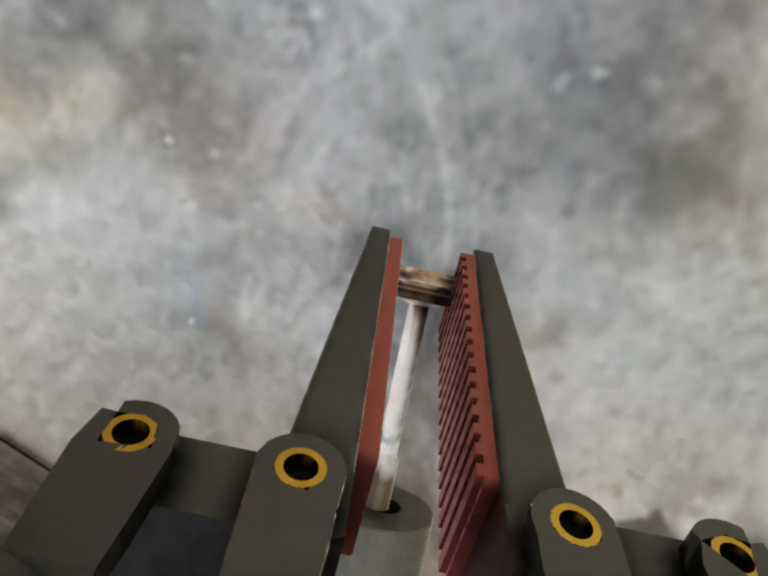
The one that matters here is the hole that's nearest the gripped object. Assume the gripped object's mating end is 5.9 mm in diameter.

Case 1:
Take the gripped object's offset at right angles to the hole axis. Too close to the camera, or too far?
Too close.
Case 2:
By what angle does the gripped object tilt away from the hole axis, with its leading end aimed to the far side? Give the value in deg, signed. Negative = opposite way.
-7
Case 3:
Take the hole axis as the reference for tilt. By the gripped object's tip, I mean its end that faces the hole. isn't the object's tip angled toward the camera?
yes
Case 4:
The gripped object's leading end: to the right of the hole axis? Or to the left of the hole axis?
left
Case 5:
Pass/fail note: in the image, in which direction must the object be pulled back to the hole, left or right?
Right
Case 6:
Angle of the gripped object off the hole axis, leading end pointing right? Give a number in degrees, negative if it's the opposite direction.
-1
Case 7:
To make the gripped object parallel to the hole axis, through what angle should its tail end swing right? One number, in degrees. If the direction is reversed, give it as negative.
-1
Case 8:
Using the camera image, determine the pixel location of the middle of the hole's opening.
[385, 505]
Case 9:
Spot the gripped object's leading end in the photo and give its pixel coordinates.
[375, 505]
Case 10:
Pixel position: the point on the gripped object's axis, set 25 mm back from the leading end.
[398, 399]
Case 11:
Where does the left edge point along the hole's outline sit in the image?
[369, 501]
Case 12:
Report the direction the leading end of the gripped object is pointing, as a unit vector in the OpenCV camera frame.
[-0.21, 0.98, 0.00]
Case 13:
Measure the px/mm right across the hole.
4.2
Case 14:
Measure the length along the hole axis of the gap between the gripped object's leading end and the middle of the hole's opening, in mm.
1.6 mm
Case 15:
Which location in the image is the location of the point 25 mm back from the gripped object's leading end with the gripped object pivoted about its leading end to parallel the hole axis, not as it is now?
[396, 402]
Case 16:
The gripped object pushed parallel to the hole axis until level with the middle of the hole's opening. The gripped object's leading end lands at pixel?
[374, 512]
